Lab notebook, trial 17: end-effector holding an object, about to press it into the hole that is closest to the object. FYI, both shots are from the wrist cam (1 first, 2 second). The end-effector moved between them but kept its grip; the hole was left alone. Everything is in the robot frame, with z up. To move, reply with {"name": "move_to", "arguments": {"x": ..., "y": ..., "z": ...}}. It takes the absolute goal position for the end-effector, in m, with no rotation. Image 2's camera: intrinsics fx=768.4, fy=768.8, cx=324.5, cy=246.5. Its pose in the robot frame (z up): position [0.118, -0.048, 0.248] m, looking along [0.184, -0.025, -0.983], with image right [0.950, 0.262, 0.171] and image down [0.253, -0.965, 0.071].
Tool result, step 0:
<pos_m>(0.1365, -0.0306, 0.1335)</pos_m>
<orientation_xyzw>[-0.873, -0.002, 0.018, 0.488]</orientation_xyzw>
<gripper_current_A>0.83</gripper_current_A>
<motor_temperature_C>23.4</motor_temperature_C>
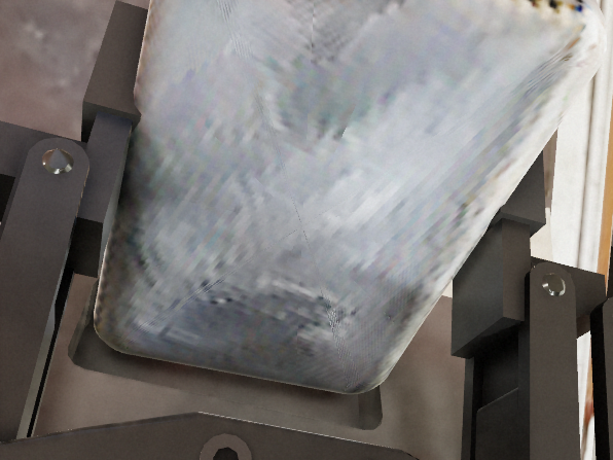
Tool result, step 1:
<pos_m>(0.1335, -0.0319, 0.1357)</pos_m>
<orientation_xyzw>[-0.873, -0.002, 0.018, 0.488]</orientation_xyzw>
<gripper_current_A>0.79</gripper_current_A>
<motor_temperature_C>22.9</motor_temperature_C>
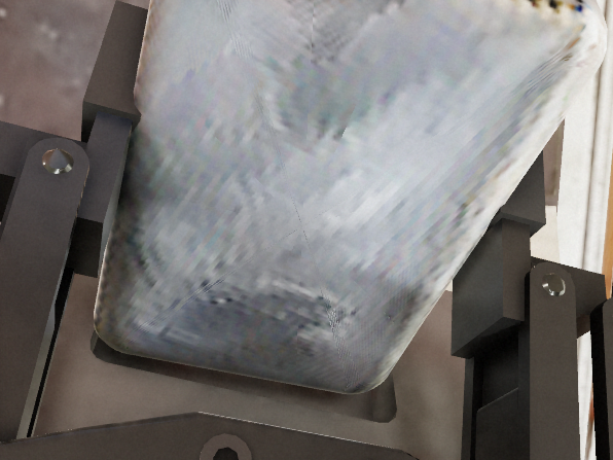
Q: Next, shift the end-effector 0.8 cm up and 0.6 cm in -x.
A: {"name": "move_to", "arguments": {"x": 0.1275, "y": -0.0319, "z": 0.1437}}

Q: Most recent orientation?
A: [-0.873, -0.002, 0.018, 0.488]

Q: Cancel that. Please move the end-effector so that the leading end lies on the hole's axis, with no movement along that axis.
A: {"name": "move_to", "arguments": {"x": 0.1359, "y": -0.0310, "z": 0.1342}}
